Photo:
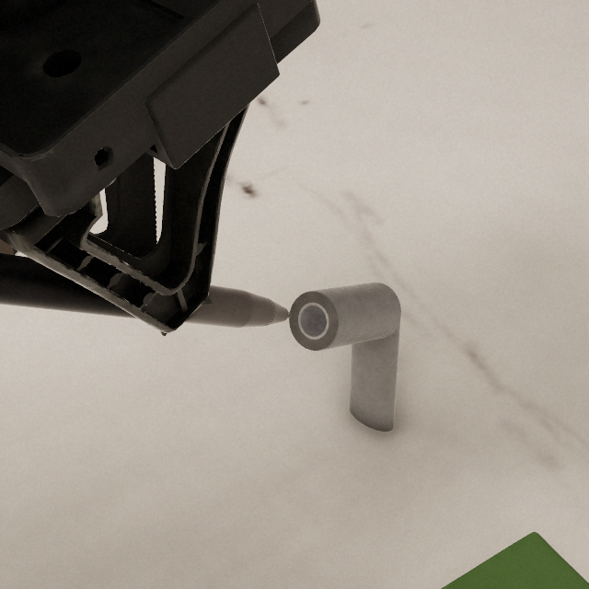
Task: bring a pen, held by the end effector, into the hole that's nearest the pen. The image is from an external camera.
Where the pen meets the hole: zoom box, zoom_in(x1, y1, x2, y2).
zoom_in(200, 240, 360, 400)
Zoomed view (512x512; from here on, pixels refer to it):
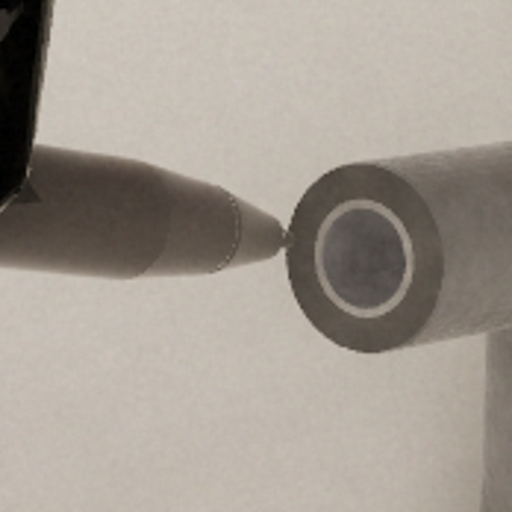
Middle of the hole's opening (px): (363, 258)
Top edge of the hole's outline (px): (355, 208)
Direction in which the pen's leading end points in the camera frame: [0.57, 0.09, 0.82]
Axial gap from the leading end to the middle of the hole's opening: 12 mm
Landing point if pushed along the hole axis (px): (375, 227)

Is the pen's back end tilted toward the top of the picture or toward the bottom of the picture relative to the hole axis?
Up

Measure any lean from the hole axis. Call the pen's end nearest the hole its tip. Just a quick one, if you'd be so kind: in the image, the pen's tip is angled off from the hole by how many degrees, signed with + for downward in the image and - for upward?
+9.3°

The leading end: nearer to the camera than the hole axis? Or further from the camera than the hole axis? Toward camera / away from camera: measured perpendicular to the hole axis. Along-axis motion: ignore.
Nearer

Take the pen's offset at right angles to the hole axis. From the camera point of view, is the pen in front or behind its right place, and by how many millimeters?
In front, 2 mm

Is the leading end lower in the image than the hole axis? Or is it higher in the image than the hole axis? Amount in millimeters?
Higher, 2 mm

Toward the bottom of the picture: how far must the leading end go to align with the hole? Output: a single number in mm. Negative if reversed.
2
